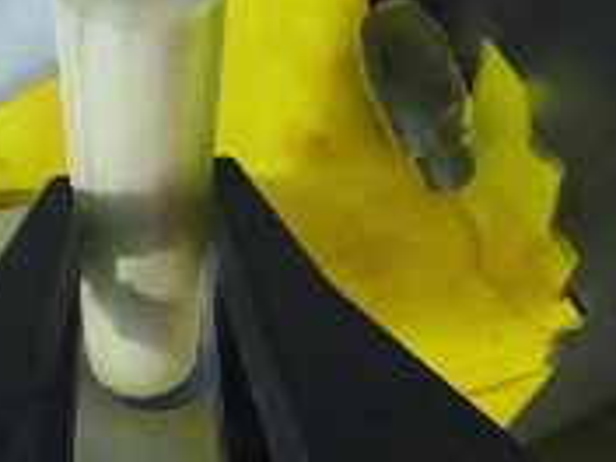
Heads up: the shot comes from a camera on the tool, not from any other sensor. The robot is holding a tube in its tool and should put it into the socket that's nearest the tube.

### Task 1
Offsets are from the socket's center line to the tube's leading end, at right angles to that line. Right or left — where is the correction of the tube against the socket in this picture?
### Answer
Right
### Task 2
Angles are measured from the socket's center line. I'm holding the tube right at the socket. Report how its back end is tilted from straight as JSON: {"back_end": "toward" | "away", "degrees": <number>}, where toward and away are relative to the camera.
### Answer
{"back_end": "toward", "degrees": 18}
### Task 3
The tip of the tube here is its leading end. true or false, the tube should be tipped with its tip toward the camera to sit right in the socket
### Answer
true
